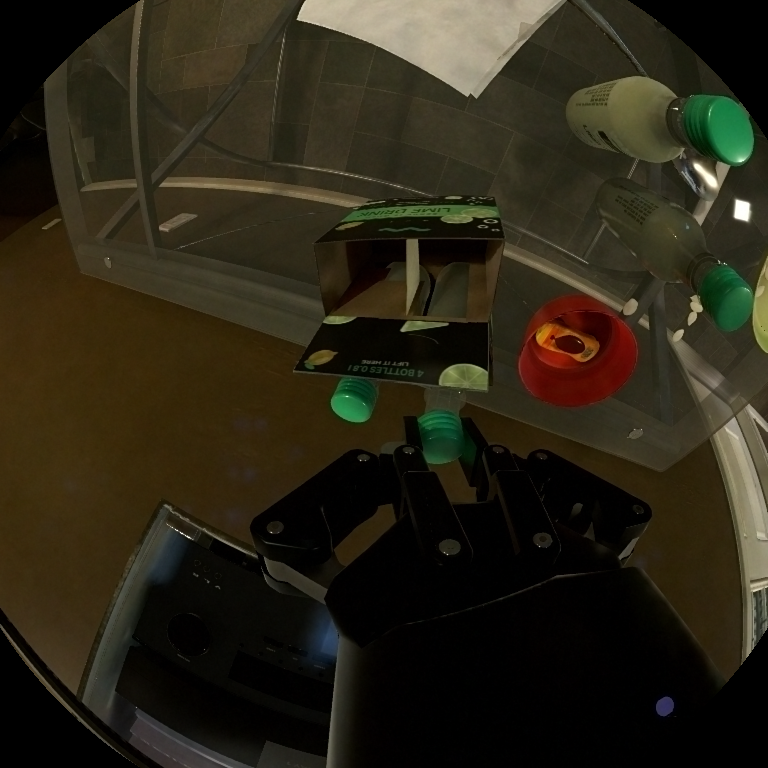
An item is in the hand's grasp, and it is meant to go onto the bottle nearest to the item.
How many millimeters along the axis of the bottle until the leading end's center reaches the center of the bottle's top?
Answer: 9 mm
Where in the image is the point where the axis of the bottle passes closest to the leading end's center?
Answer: (438,430)
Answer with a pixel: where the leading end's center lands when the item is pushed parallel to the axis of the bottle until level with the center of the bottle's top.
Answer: (440,413)
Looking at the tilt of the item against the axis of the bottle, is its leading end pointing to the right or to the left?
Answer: left
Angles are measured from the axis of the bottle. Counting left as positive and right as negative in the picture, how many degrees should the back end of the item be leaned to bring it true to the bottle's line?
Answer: 14°
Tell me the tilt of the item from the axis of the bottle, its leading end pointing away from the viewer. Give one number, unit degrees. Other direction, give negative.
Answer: 4
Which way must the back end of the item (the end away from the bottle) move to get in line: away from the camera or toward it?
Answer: Away from the camera
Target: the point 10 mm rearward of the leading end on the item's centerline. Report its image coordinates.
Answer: (439,440)
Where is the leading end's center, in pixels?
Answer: (437,425)
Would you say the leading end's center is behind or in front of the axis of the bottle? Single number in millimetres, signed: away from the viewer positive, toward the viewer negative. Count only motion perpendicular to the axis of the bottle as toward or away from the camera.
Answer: -4
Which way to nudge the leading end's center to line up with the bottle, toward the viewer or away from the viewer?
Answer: away
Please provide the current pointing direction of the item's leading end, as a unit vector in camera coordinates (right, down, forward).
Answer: [0.01, -0.69, 0.73]
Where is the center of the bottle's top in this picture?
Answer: (441,418)
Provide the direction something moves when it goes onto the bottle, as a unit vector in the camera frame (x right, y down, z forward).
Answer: [0.26, -0.71, 0.65]
